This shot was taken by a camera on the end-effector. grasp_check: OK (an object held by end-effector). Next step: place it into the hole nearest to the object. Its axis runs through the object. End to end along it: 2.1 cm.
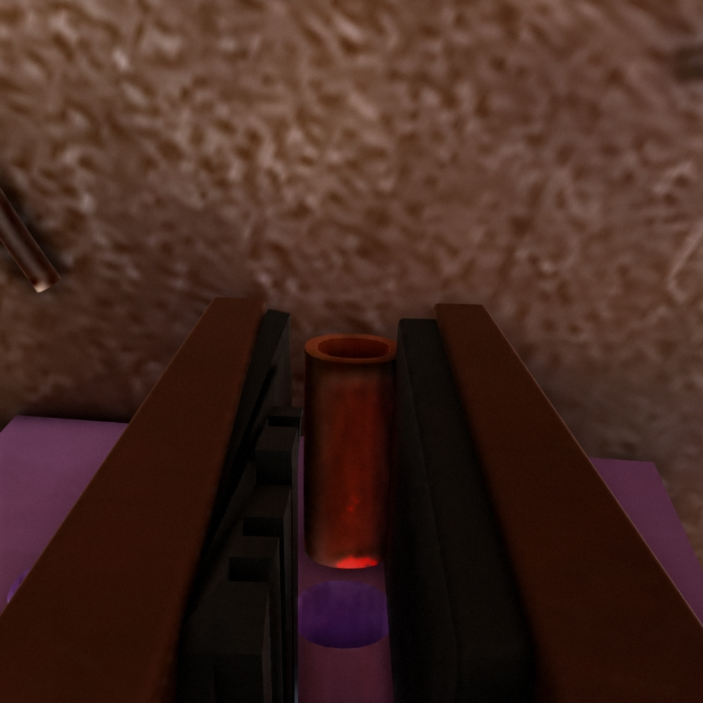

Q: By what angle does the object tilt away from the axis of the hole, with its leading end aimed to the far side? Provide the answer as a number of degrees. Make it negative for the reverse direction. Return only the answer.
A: -7
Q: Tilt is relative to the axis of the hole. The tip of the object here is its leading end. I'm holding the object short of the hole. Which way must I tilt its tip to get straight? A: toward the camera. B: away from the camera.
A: B
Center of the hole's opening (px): (342, 612)
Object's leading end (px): (347, 545)
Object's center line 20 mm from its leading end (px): (353, 354)
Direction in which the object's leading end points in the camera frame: [-0.03, 0.93, 0.37]
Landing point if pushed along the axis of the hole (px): (345, 613)
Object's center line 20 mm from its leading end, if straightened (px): (353, 366)
